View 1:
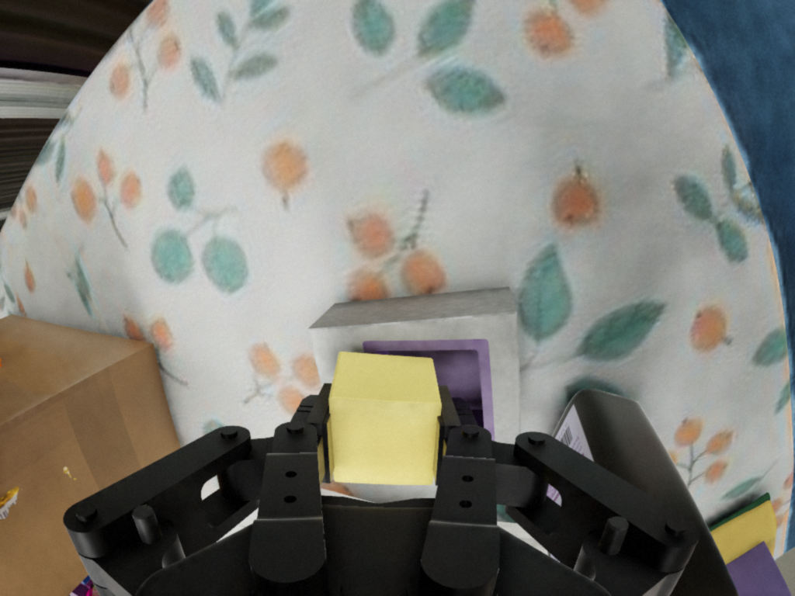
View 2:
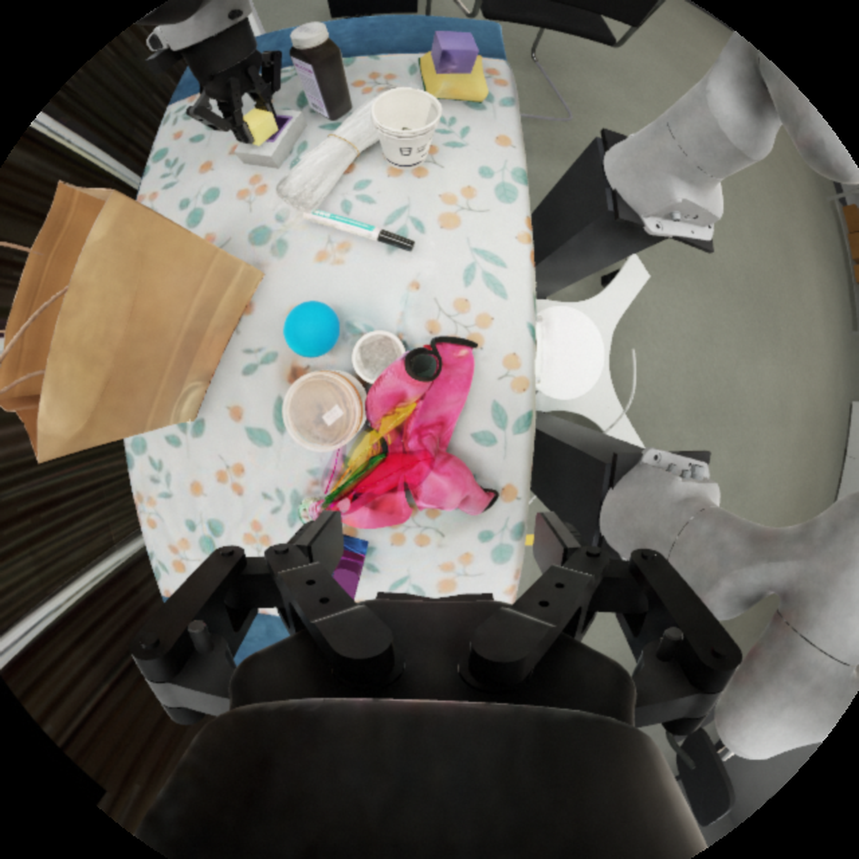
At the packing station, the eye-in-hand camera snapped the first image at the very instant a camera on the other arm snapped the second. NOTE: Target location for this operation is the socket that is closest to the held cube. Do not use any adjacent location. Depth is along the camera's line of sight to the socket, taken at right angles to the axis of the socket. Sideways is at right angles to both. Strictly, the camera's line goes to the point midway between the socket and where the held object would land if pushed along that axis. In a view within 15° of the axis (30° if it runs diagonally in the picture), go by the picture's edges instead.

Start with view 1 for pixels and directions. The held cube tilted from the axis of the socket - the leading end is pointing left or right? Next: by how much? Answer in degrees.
left, 10.5 degrees

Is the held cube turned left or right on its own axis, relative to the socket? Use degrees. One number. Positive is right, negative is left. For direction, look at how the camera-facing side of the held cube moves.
9.8

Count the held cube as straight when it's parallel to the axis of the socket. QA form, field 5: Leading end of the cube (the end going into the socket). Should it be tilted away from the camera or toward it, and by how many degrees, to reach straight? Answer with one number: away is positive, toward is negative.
-3.2°

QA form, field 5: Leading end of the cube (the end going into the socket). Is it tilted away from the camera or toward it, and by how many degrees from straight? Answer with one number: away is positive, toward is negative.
3.2°
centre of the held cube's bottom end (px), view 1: (385, 394)
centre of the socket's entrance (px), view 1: (431, 395)
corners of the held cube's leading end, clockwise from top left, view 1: (338, 350), (433, 352), (428, 433), (342, 432)
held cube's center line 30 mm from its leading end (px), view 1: (383, 439)
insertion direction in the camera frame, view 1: [0.18, -0.29, 0.94]
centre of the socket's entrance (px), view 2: (269, 127)
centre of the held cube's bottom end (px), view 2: (259, 135)
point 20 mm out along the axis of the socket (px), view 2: (264, 119)
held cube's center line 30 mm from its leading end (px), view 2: (254, 120)
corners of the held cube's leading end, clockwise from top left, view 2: (240, 140), (259, 124), (278, 130), (260, 146)
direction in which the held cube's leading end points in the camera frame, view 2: [-0.14, 0.00, 0.99]
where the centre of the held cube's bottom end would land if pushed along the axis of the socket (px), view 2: (260, 136)
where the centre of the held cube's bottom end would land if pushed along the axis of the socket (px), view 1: (387, 389)

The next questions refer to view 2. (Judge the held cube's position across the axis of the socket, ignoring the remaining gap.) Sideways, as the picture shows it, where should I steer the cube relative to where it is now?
Further right
